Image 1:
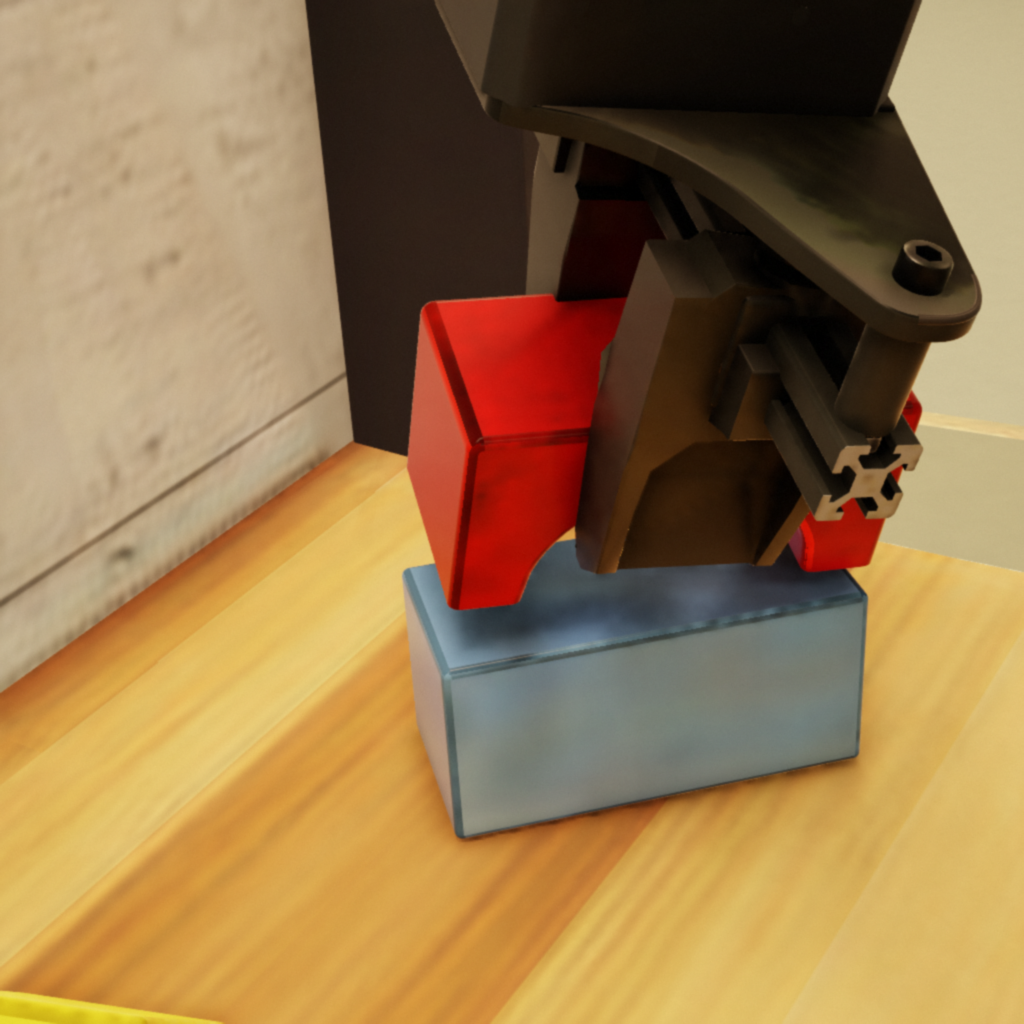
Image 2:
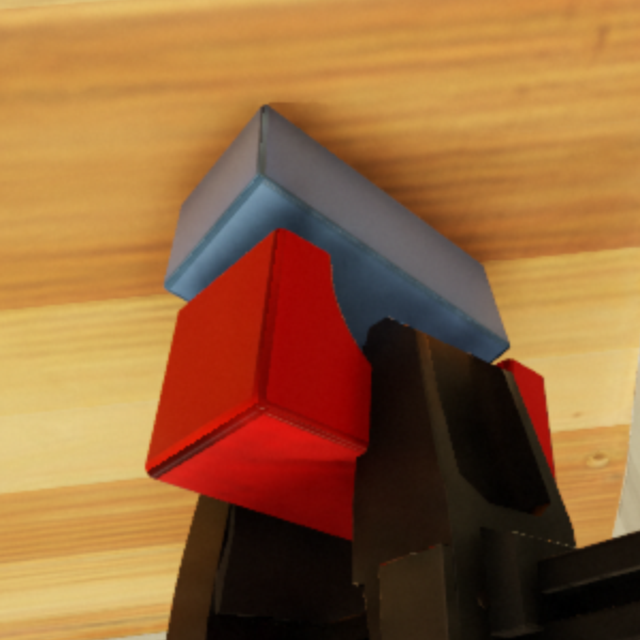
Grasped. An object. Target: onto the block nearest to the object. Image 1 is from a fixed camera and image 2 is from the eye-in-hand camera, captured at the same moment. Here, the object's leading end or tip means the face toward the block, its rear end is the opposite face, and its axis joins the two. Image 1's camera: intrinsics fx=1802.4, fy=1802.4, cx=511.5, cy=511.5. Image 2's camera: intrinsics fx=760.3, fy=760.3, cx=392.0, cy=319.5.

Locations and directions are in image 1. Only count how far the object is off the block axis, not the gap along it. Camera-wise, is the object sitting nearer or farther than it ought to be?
farther

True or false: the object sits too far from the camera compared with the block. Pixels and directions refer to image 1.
True

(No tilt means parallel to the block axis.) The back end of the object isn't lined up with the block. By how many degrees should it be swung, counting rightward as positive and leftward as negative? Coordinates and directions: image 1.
-10°

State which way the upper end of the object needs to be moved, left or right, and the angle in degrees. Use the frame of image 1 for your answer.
Left, 10 degrees

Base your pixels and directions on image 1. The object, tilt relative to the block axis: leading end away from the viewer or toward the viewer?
Away

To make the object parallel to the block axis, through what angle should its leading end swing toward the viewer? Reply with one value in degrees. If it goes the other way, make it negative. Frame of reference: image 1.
13

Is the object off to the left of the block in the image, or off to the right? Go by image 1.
It's off to the right.

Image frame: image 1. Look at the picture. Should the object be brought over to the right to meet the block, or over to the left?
left
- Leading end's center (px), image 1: [636, 515]
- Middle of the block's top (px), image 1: [629, 579]
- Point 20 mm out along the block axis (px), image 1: [626, 454]
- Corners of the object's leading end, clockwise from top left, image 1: [404, 464], [800, 430], [873, 567], [449, 612]
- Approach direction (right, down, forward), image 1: [0.05, 0.87, 0.49]
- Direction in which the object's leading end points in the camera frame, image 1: [-0.11, 0.72, 0.68]
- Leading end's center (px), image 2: [371, 346]
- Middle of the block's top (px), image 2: [348, 321]
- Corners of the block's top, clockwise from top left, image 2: [258, 171], [515, 348], [414, 431], [158, 290]
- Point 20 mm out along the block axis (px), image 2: [354, 397]
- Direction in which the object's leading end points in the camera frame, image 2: [0.01, -0.81, 0.58]
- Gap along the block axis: 8.4 mm
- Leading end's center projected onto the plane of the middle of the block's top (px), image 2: [368, 316]
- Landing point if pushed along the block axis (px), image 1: [637, 566]

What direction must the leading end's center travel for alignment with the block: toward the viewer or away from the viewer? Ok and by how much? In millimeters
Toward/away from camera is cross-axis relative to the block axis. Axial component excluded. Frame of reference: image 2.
0.6 mm away

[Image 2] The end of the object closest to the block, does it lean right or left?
It leans right.

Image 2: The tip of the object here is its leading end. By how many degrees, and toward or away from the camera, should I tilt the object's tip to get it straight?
15 degrees, away from the camera.
